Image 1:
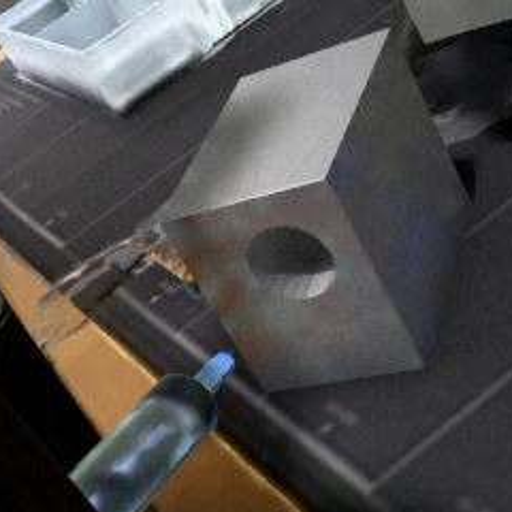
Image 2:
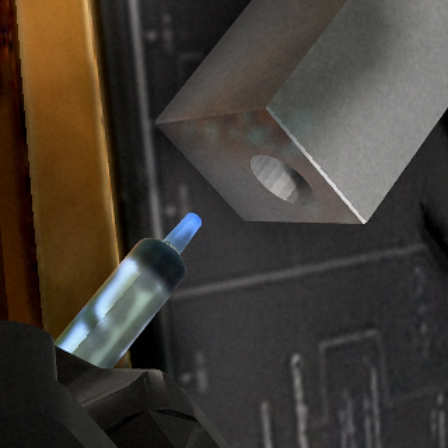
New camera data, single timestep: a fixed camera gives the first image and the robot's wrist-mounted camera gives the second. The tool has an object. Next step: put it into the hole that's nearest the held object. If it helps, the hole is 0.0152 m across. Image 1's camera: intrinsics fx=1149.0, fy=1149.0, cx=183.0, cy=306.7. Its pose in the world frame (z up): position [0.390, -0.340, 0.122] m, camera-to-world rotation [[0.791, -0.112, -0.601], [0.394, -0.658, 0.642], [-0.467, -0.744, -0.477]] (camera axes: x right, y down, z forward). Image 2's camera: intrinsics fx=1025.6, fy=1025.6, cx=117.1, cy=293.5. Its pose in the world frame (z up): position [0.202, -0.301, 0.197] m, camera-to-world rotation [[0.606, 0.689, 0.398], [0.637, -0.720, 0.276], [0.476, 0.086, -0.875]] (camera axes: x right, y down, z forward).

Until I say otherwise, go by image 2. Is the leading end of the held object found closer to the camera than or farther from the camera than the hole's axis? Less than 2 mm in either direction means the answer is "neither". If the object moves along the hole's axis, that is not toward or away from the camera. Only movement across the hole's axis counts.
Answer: neither
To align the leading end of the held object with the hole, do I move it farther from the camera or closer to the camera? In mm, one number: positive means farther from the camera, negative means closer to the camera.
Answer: 0.3
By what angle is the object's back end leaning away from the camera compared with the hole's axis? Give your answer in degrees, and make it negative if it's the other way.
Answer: -13
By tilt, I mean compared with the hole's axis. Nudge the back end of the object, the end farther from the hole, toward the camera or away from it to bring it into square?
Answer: Away from it
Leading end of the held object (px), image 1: x=226, y=360
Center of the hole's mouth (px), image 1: x=290, y=263
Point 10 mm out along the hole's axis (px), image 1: x=274, y=301
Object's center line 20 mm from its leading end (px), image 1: x=161, y=432
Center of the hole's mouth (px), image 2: x=281, y=180
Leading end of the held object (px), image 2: x=195, y=218
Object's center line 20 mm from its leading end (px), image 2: x=139, y=286
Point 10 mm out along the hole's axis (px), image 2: x=254, y=217
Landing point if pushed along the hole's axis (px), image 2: x=245, y=152
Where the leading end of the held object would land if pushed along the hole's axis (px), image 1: x=258, y=290
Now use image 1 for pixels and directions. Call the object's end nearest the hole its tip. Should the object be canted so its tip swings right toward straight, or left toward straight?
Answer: Left
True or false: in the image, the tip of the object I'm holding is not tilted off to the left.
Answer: True
